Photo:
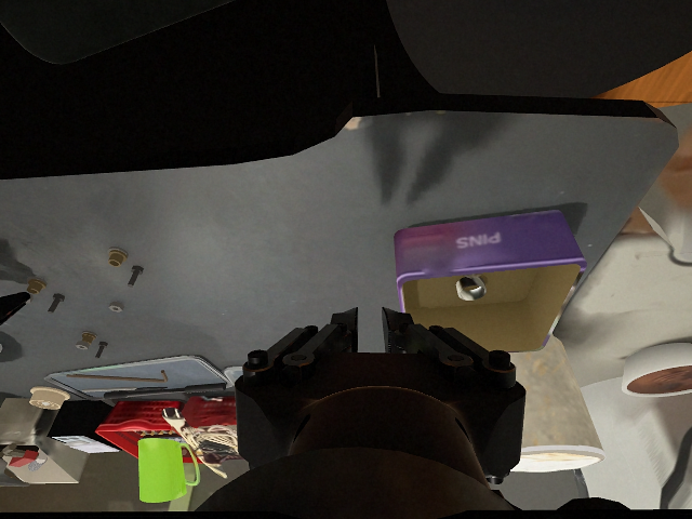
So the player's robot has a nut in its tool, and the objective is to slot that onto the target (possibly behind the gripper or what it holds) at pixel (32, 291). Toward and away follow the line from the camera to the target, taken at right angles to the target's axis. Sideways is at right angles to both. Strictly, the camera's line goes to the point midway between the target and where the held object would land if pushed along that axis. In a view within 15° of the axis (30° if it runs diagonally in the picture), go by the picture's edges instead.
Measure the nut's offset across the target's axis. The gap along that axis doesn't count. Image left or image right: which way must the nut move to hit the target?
Image right
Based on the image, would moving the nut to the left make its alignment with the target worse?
Yes
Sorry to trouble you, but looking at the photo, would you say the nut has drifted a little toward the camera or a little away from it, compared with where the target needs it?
away
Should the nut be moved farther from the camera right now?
No
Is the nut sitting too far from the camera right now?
Yes
